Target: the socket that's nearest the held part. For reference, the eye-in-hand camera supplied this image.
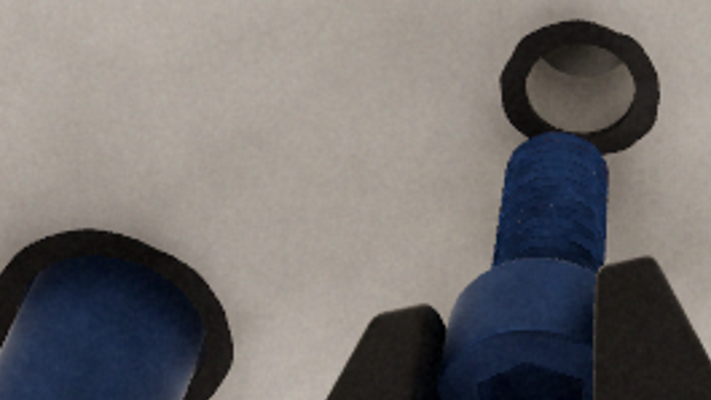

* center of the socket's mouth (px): (580, 92)
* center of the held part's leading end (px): (557, 172)
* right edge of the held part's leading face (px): (608, 176)
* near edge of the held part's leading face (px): (560, 127)
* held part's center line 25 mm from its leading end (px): (535, 373)
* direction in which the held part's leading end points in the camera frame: [0.06, -0.56, 0.82]
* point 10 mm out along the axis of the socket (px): (575, 160)
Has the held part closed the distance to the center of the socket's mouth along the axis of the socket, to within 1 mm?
no
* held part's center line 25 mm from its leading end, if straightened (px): (540, 375)
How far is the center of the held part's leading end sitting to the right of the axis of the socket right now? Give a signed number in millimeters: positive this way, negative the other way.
-1
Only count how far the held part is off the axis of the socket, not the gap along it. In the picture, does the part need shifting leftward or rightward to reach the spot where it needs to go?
It needs shifting rightward.
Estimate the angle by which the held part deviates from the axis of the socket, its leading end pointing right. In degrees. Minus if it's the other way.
1
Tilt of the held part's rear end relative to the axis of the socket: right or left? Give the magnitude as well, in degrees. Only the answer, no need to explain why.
left, 1°
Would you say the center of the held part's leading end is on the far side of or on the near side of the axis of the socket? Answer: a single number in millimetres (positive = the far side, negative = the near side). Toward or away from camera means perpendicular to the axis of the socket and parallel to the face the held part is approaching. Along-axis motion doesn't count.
5
